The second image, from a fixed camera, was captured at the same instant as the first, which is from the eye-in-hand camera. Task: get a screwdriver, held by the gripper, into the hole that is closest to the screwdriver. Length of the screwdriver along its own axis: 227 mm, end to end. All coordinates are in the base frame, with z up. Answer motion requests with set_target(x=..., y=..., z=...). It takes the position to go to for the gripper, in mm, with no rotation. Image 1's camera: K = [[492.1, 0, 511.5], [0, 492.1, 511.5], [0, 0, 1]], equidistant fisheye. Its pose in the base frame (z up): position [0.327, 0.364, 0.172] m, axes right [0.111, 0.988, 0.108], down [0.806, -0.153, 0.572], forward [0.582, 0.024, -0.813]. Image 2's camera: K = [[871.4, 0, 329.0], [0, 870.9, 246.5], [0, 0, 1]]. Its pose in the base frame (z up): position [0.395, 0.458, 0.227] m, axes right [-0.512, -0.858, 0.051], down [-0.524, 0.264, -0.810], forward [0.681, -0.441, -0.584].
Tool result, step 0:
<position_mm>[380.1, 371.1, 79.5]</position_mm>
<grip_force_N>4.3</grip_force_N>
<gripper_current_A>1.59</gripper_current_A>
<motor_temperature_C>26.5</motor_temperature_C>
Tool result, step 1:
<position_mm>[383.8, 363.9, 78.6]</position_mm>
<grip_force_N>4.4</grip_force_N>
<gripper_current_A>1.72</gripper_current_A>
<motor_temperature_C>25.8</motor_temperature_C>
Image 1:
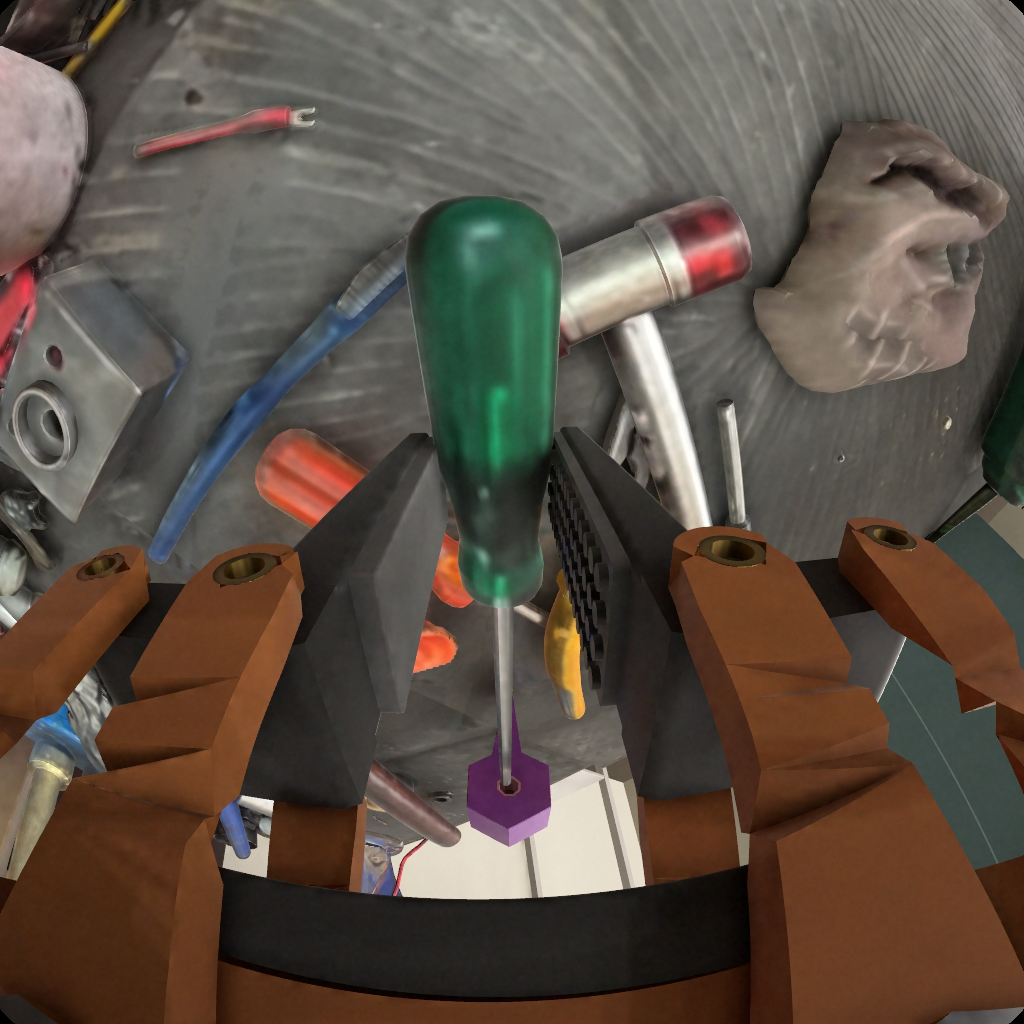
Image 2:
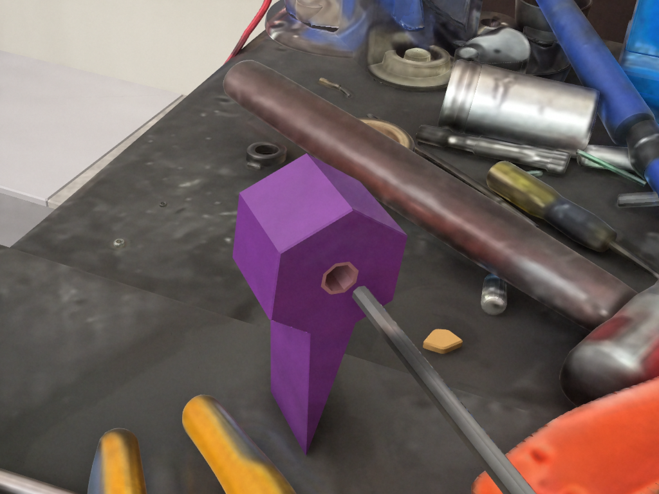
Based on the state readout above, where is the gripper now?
[383.8, 363.9, 78.6]
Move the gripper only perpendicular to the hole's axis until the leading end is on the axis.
set_target(x=384.0, y=365.4, z=77.0)
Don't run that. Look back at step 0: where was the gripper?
[380.1, 371.1, 79.5]
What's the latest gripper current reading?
1.72 A
